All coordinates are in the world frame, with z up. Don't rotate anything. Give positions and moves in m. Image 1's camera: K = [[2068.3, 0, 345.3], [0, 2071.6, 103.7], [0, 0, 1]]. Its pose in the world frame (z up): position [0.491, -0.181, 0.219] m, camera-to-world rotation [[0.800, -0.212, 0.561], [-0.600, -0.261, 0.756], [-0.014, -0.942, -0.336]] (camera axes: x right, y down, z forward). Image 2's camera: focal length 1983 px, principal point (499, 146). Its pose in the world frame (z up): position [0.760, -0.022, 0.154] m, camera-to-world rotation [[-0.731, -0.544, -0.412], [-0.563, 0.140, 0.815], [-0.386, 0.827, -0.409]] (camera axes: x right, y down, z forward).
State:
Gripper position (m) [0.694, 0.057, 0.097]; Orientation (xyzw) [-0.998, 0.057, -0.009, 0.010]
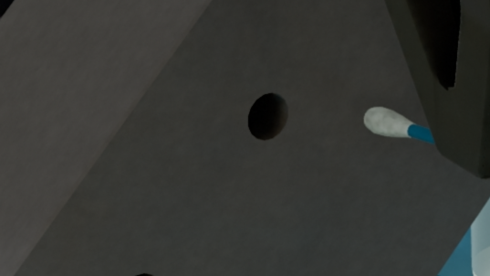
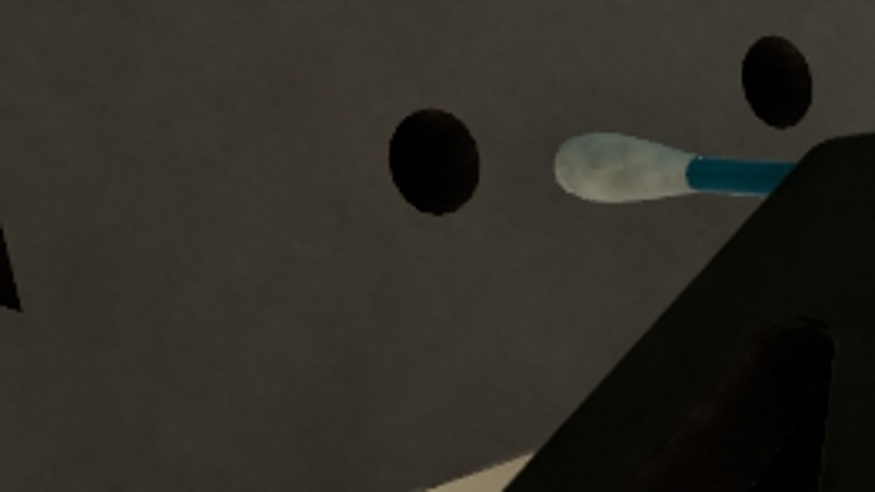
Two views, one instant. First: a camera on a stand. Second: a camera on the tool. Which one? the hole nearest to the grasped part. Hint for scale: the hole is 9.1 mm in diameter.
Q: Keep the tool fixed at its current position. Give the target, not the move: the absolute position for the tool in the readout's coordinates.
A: [0.694, 0.057, 0.097]
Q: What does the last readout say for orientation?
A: [-0.998, 0.057, -0.009, 0.010]
